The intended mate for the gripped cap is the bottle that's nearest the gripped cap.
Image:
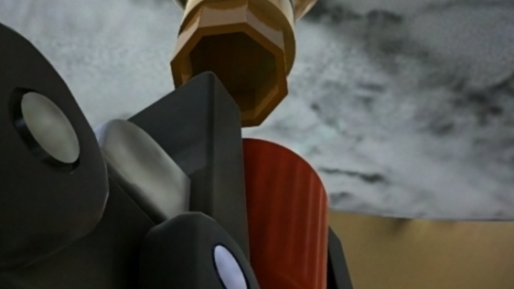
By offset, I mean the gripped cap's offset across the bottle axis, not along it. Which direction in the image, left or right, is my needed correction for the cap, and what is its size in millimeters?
Left, 4 mm

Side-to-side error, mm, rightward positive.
4 mm

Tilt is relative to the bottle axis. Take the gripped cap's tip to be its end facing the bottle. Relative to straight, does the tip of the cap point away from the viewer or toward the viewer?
toward

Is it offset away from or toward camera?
Away
